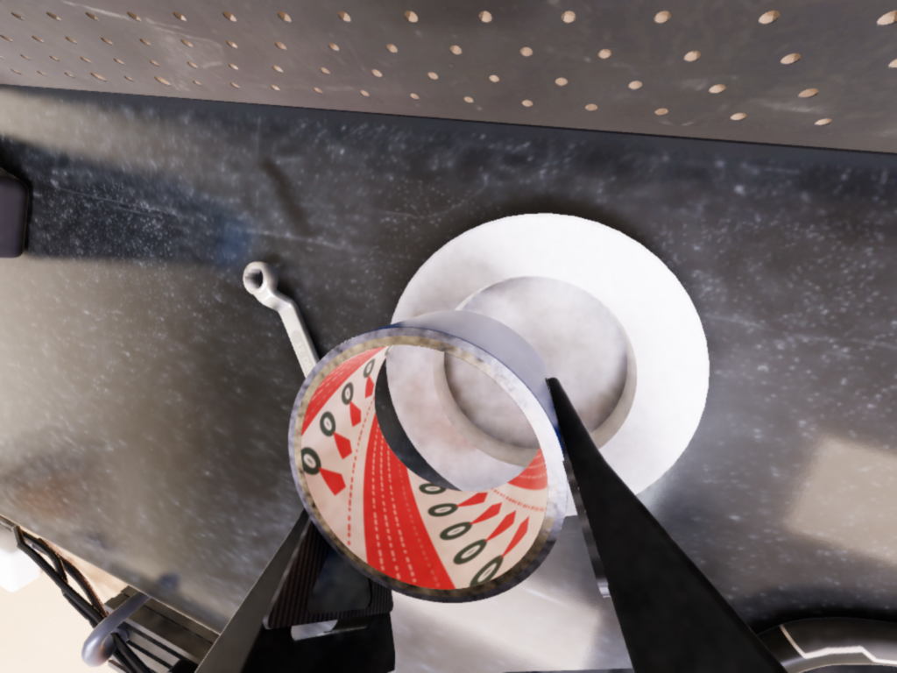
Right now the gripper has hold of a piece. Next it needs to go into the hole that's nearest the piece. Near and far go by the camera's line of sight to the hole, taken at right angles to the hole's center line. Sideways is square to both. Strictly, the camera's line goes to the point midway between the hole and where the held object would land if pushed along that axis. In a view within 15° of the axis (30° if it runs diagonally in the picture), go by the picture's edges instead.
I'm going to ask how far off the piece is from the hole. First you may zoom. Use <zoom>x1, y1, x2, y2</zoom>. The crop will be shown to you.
<zoom>220, 80, 720, 580</zoom>
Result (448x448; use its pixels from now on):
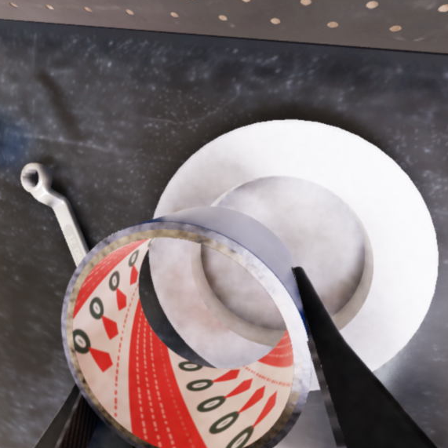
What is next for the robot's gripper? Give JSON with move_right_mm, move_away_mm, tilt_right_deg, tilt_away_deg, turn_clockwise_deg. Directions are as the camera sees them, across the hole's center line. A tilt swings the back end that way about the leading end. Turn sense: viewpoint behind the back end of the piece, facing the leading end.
{"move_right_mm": 20.9, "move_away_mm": -22.8, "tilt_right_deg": 0, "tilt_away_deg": 0, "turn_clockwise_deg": 0}
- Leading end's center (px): (210, 295)
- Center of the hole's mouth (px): (274, 265)
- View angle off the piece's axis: 26°
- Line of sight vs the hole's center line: 17°
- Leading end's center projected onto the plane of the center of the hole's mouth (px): (217, 285)
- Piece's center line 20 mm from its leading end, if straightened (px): (197, 314)
